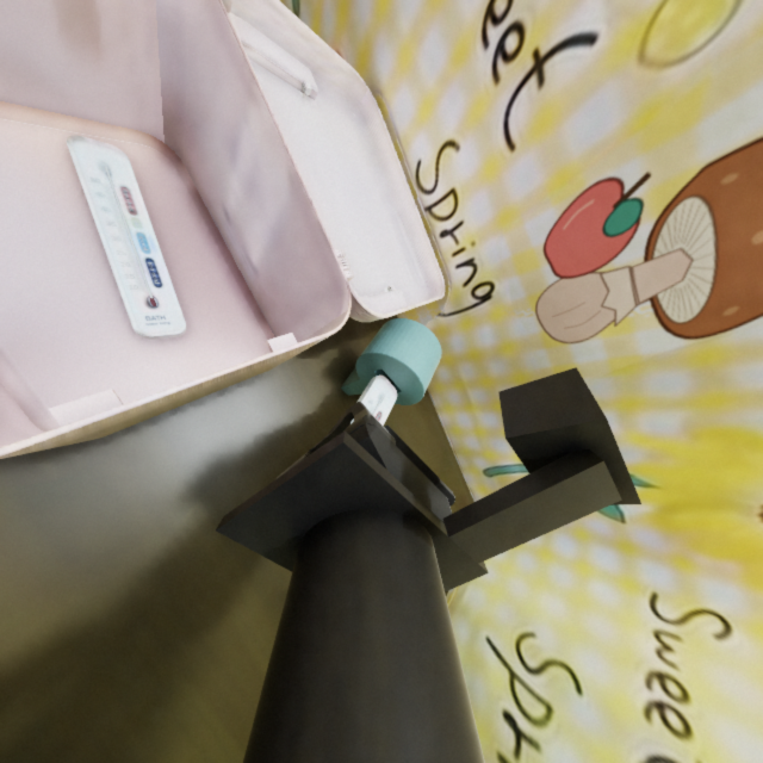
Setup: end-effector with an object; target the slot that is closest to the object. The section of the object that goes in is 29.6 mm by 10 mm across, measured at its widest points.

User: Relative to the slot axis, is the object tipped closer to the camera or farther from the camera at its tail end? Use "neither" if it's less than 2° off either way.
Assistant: closer
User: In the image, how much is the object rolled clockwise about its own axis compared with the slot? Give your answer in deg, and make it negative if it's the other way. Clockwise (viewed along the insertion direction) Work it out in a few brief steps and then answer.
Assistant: Across its leading end, its midline runs from (379, 375) to (394, 391)
Matched to the slot, that would run from (380, 375) to (394, 391)
So it's rolled about 2° counterclockwise
Final answer: -2
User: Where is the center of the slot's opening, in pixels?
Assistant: (388, 381)
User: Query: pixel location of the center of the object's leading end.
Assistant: (387, 383)
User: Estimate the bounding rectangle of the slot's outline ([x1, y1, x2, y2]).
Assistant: [373, 368, 402, 393]
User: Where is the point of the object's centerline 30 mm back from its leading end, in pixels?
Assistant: (373, 407)
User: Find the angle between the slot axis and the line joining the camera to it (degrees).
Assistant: 57°
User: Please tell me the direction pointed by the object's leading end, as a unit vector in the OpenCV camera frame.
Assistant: [0.40, -0.69, 0.60]
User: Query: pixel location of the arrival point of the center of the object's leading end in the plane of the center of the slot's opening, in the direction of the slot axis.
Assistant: (387, 382)
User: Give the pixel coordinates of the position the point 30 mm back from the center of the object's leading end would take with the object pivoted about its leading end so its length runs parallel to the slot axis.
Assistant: (372, 408)
